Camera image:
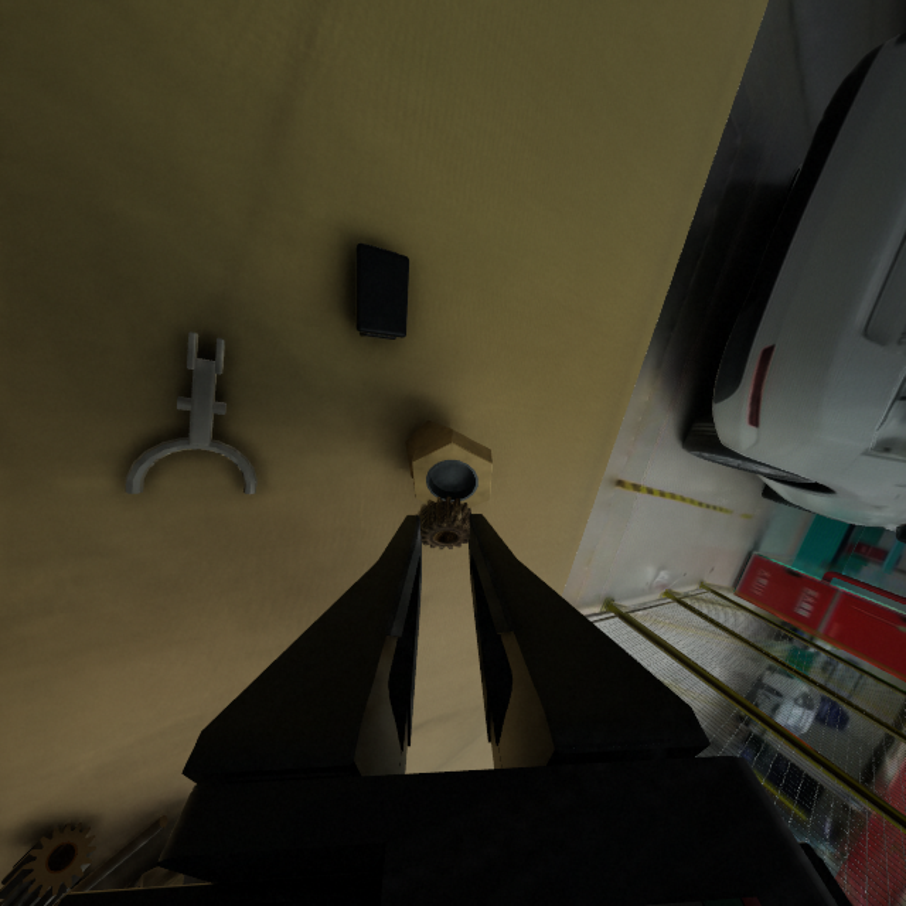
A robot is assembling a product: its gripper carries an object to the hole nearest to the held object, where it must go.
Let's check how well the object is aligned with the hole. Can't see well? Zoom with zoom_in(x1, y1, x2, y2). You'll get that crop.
zoom_in(390, 430, 540, 580)
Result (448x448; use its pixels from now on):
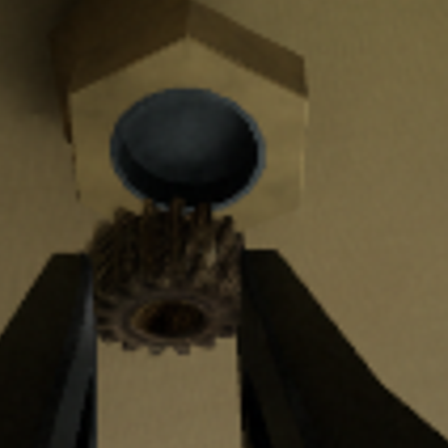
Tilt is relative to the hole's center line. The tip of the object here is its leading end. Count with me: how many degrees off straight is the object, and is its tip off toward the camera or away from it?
14 degrees, toward the camera.
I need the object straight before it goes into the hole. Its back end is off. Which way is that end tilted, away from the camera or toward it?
Away from the camera.
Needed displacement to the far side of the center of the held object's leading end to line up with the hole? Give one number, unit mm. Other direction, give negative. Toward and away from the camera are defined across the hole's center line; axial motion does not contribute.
0.3
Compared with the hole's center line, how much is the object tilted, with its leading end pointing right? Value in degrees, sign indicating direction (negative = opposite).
-6
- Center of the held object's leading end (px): x=165, y=245
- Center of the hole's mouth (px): x=187, y=154
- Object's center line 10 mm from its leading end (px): x=166, y=312
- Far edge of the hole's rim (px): x=181, y=209
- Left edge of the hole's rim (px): x=116, y=146
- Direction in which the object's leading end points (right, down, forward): [-0.04, -0.71, 0.70]
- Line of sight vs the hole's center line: 36 deg
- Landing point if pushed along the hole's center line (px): x=175, y=151
